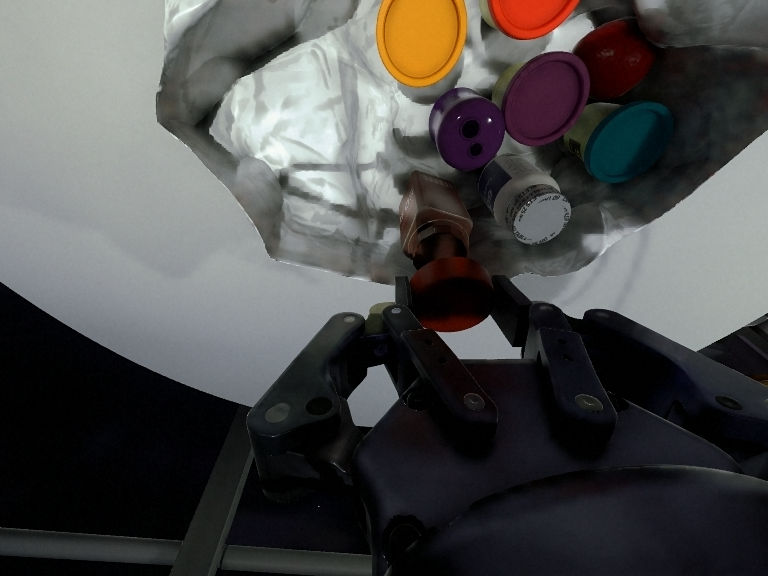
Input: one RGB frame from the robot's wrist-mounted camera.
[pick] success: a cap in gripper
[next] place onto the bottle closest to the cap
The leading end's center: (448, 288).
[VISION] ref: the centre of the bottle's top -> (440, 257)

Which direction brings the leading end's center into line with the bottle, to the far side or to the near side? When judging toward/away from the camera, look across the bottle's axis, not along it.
Far side
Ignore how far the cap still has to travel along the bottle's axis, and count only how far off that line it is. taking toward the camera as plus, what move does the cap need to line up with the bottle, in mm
-7.5 mm
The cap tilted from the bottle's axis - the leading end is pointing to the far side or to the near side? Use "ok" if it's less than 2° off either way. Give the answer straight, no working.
Near side
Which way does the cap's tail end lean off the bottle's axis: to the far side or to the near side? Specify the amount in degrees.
Far side, 5°
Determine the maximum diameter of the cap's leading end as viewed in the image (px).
83 px
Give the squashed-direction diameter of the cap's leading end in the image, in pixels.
57 px
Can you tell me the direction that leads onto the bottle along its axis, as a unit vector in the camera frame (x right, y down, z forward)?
[0.01, -0.62, 0.78]
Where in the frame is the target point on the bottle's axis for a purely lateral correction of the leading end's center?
(451, 298)
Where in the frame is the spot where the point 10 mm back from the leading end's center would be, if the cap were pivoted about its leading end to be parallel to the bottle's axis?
(451, 300)
